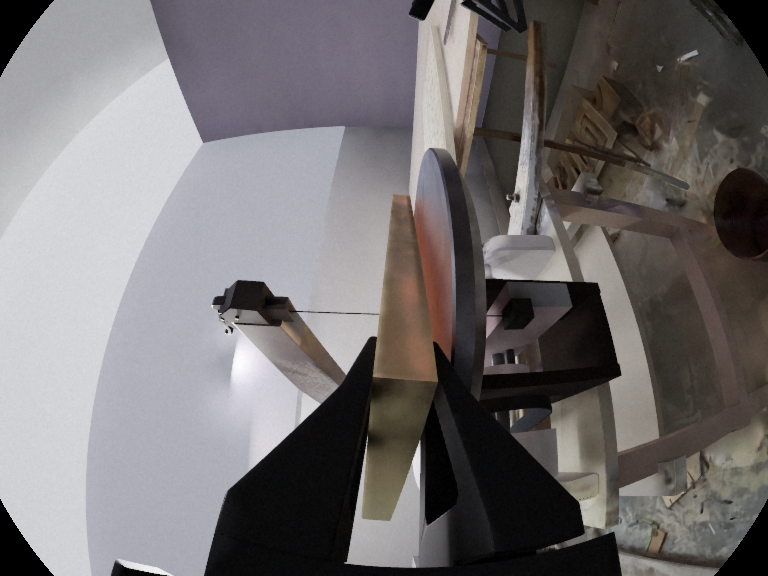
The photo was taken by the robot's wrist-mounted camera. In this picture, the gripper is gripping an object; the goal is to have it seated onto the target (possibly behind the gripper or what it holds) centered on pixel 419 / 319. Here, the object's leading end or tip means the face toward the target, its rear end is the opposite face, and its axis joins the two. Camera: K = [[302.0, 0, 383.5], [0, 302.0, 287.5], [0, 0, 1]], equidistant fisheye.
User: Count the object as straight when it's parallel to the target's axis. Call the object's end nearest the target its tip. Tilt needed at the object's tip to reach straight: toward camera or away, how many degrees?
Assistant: Toward, 2°

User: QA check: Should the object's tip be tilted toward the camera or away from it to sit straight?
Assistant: The tip should be tilted 2° toward the camera.

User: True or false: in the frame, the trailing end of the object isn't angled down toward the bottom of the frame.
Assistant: True

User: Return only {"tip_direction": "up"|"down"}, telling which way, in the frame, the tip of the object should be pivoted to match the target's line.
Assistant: {"tip_direction": "up"}

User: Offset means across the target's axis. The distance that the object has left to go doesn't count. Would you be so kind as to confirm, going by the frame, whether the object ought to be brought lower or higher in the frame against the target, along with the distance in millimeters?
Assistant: Higher, 1 mm

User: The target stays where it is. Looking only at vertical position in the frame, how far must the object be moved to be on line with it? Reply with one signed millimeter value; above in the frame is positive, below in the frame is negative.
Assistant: +1 mm

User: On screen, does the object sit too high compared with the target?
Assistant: No
